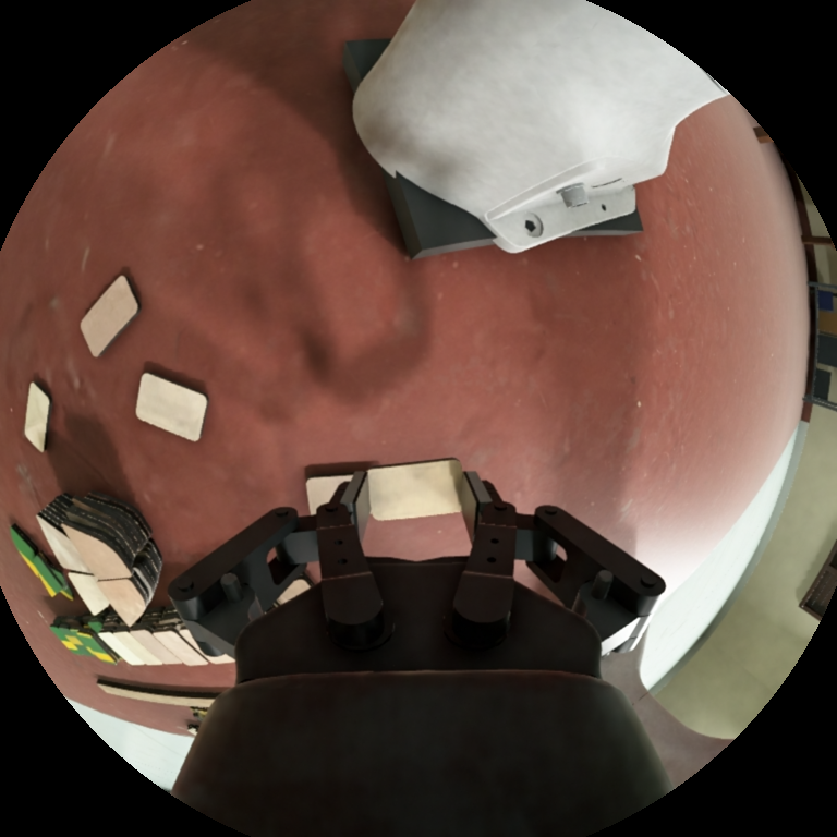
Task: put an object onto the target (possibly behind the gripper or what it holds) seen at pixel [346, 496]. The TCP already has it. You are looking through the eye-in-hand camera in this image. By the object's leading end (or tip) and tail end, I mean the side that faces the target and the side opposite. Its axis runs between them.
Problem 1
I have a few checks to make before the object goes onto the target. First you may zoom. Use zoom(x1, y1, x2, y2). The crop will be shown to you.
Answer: zoom(260, 300, 610, 650)
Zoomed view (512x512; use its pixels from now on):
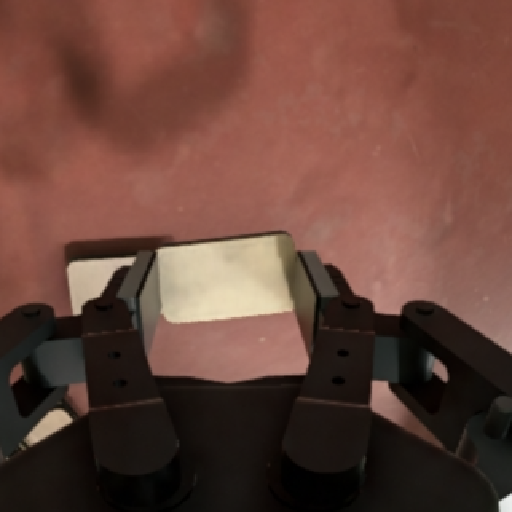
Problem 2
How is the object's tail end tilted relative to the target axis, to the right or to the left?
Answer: Left
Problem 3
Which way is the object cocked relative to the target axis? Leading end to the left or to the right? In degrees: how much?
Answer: 14° right
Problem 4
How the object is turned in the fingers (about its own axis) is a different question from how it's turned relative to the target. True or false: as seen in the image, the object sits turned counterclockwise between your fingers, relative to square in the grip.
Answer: True
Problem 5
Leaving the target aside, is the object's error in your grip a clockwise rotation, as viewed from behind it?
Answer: No
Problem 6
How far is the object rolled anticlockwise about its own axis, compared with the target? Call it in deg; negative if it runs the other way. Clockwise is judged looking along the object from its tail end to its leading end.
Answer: +7
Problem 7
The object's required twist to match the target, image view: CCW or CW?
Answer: CW
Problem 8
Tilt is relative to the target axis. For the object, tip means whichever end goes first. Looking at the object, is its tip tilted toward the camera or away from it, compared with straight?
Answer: away
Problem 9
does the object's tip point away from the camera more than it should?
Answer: yes
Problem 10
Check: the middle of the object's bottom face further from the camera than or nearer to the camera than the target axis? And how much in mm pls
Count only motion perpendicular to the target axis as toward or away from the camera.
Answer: 10.2 mm nearer
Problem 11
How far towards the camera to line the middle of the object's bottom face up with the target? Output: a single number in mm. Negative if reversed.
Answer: -10.2
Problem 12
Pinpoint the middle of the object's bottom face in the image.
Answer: (227, 275)
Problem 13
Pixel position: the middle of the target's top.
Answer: (126, 288)
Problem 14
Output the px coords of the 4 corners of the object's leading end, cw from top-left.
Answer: (153, 244), (291, 228), (297, 303), (166, 317)
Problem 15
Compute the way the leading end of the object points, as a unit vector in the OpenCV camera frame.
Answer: [-0.01, -0.17, 0.99]
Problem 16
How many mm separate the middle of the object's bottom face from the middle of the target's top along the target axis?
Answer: 33.5 mm
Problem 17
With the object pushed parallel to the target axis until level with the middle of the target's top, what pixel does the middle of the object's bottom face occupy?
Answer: (205, 239)
